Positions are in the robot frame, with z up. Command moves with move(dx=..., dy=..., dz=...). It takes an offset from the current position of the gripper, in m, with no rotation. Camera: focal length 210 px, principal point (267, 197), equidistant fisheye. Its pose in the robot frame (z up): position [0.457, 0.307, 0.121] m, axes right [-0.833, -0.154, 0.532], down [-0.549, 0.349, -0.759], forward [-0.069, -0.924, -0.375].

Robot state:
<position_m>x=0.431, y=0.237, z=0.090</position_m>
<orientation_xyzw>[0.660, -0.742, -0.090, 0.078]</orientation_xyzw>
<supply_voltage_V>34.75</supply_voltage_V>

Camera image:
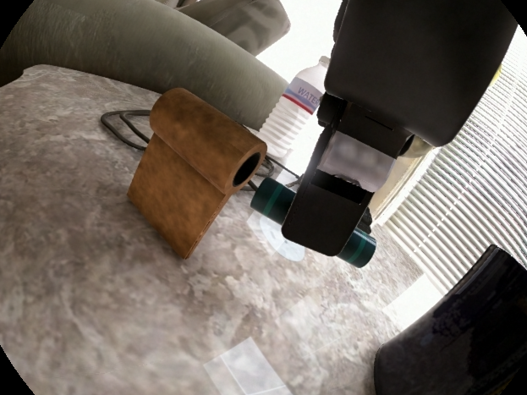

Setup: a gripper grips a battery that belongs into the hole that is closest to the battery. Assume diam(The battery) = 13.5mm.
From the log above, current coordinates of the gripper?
x=0.431, y=0.237, z=0.090

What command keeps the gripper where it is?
move(dx=0.000, dy=0.000, dz=0.000)
